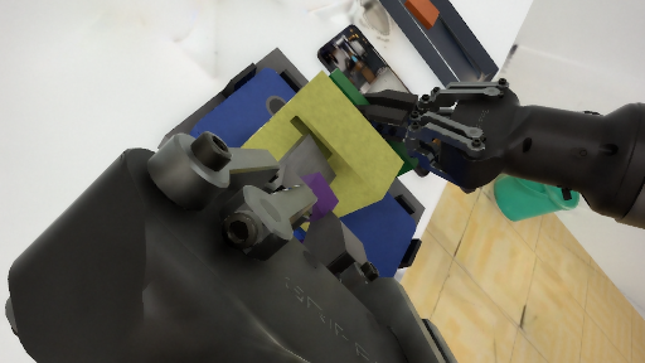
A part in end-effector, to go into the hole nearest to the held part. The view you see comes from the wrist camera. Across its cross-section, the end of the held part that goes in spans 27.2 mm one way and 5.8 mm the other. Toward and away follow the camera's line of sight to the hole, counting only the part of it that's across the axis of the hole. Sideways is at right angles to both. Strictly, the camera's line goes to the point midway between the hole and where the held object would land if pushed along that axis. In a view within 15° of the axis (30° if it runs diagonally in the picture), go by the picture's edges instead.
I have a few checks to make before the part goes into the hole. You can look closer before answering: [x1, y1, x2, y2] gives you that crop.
[250, 90, 380, 220]
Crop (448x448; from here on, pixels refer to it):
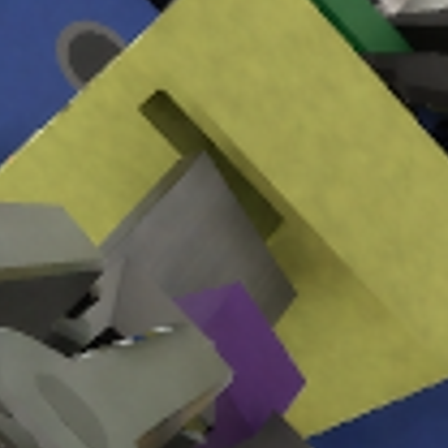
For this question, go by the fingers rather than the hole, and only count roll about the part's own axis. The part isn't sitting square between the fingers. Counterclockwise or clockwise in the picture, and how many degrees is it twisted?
Clockwise, 13°
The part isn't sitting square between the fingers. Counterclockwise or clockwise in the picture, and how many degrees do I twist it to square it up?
Counterclockwise, 13°
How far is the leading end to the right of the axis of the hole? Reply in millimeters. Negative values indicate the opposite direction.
8
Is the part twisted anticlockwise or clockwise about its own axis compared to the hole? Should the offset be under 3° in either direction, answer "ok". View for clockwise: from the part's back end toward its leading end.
Clockwise
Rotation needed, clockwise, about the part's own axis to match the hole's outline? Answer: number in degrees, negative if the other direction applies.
-14
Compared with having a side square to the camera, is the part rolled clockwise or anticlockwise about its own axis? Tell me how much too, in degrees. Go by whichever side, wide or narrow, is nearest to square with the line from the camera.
25° clockwise
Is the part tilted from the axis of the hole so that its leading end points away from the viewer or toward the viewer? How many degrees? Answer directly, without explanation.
2° away
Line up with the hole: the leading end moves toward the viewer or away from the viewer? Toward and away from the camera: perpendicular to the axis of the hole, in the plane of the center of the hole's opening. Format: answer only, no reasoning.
Toward
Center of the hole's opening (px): [215, 169]
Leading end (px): [240, 226]
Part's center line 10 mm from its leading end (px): [208, 266]
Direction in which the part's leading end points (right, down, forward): [0.47, -0.61, 0.64]
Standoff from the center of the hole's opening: 2 mm
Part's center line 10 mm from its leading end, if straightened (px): [207, 267]
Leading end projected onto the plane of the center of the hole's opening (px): [247, 218]
